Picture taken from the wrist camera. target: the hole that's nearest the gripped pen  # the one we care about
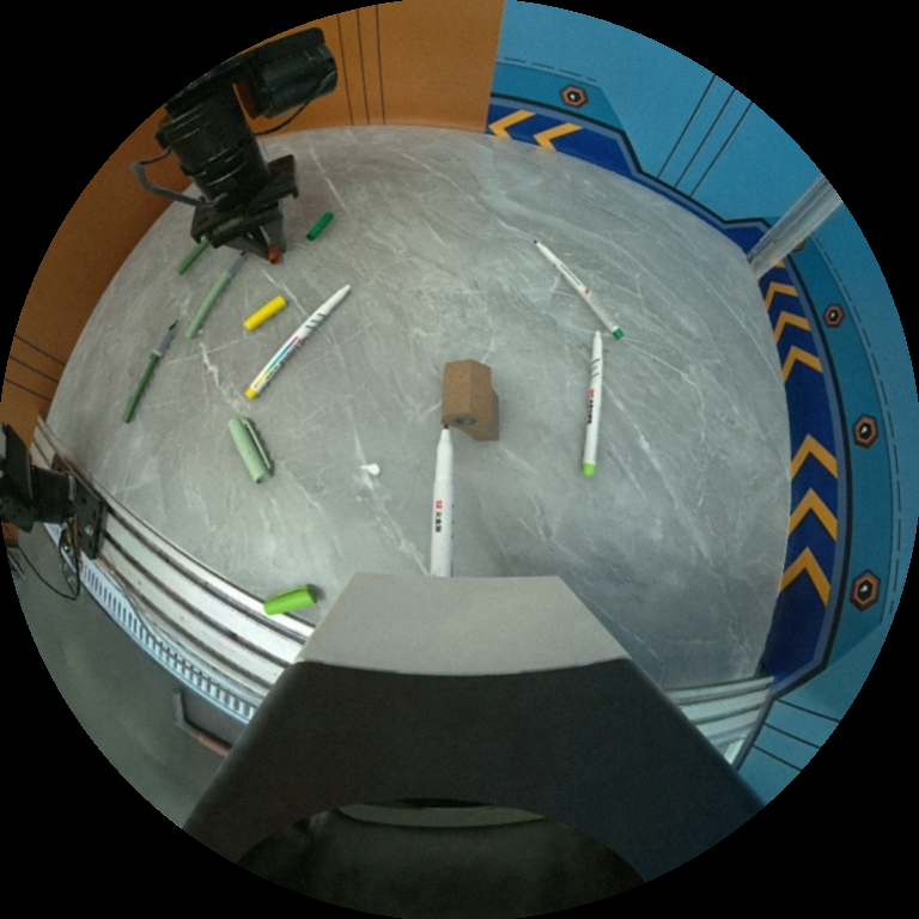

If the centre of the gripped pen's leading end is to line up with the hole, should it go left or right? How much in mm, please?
10.5 mm right

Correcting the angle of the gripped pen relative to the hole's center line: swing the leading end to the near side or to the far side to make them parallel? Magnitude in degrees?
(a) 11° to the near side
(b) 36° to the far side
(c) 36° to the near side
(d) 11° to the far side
a

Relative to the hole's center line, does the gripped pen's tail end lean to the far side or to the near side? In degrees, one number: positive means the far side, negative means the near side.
-11

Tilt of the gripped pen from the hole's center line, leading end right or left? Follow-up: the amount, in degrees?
0°

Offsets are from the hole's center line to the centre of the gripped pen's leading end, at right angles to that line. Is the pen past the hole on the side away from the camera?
No

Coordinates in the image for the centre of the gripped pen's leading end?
(446, 424)

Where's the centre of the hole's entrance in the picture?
(465, 421)

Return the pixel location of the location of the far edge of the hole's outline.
(464, 424)

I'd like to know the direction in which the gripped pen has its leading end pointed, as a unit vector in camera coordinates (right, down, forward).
[0.02, -0.92, 0.38]

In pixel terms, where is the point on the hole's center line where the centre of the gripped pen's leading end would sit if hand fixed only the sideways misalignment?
(465, 431)

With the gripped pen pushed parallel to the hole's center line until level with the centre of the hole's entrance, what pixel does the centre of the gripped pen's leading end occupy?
(446, 413)

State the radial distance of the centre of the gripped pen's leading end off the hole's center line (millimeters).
16.8
